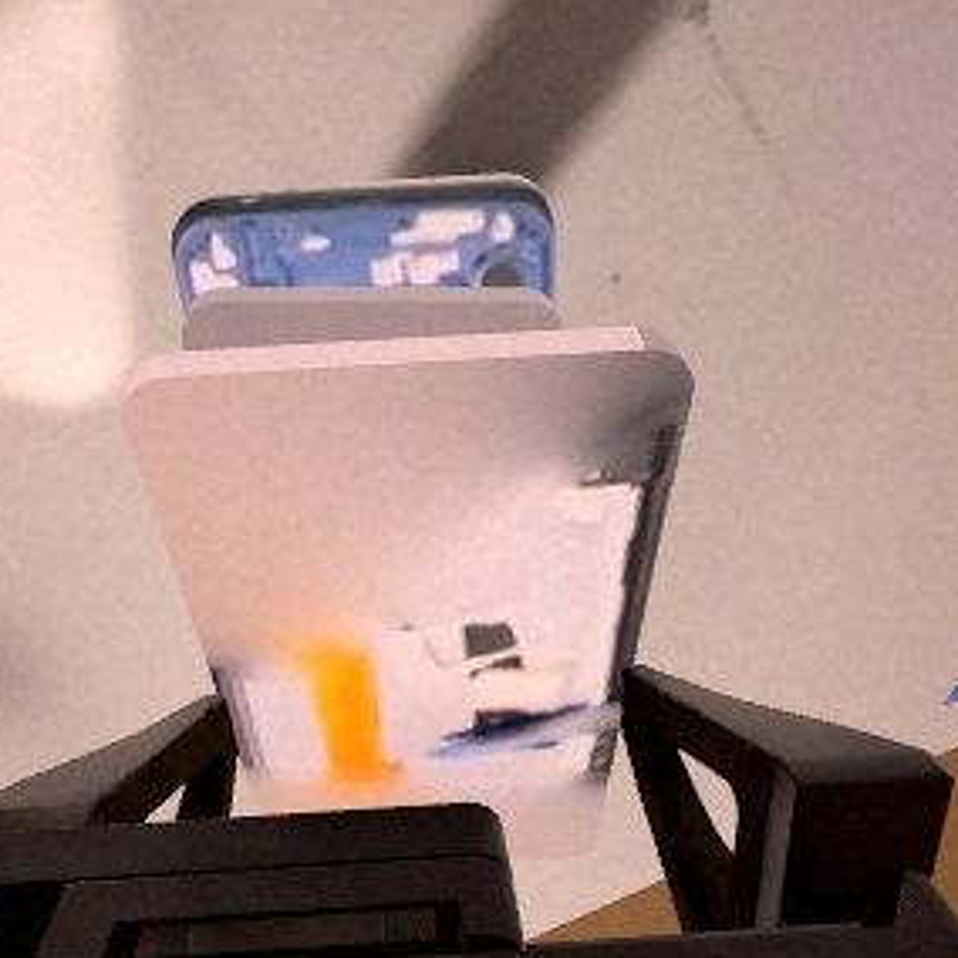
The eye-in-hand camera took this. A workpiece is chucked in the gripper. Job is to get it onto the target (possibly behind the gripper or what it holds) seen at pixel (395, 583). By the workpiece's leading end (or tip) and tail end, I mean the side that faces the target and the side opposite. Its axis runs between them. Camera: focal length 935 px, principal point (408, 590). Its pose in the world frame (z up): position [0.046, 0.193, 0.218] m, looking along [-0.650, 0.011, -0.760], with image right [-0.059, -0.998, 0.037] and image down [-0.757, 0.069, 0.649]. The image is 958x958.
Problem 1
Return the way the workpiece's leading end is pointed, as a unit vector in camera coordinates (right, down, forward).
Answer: [-0.05, -0.74, 0.67]

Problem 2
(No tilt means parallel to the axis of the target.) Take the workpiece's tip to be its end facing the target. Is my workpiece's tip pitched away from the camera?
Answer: No.

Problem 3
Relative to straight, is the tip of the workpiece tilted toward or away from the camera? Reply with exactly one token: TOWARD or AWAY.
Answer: TOWARD

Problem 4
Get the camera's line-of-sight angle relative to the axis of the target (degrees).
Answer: 40 degrees

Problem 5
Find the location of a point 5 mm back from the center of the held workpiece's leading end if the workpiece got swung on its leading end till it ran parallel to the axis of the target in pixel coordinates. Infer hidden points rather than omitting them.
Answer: (424, 686)

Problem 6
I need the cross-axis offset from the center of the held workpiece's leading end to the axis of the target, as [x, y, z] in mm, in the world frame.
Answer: [-12.5, 5.4, 0.0]

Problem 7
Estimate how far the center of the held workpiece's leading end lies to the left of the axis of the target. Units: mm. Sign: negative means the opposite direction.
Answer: -5.2

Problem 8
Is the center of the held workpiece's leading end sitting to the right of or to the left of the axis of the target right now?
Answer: Right

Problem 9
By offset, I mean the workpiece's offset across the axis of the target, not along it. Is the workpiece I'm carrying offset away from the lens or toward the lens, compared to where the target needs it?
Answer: It's offset toward the lens.

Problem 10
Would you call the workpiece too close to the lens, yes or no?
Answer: Yes

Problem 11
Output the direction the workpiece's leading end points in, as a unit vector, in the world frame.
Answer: [0.13, 0.01, -0.99]

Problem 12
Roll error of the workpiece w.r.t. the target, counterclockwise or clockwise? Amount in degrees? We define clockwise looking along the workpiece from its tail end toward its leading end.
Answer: 0 degrees

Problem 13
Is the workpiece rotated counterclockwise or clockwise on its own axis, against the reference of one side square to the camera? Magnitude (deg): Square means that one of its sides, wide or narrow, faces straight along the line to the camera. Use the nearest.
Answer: Clockwise, 1 degree

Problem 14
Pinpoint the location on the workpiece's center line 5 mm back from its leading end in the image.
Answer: (425, 688)

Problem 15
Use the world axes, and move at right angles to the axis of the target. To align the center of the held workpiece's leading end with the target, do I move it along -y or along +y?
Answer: +y

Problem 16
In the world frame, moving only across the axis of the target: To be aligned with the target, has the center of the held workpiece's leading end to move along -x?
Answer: Yes

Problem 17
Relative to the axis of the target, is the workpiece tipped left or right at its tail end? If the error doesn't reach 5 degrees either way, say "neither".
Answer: neither

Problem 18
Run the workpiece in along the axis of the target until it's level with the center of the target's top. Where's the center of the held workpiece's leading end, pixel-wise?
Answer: (414, 541)

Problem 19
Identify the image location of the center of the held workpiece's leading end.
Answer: (423, 668)

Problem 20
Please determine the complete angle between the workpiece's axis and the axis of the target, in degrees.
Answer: 7 degrees
